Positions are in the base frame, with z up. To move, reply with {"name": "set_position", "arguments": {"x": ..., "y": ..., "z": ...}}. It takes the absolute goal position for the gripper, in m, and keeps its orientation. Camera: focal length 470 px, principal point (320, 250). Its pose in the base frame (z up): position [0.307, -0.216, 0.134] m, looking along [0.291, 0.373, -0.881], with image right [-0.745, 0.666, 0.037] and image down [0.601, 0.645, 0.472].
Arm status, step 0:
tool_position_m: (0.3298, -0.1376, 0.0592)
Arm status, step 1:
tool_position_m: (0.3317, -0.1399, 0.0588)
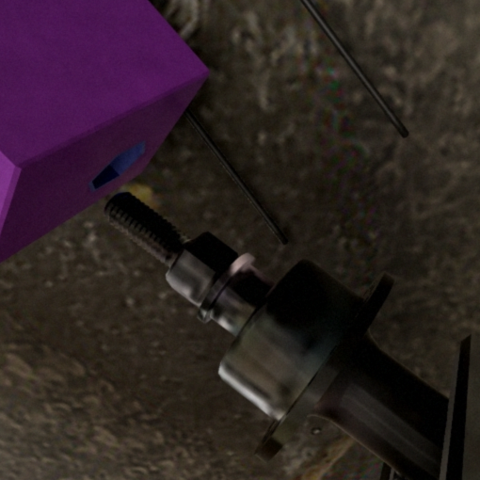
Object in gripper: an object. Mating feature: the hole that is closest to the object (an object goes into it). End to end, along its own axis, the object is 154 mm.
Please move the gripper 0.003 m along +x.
{"name": "set_position", "arguments": {"x": 0.3347, "y": -0.1399, "z": 0.0588}}
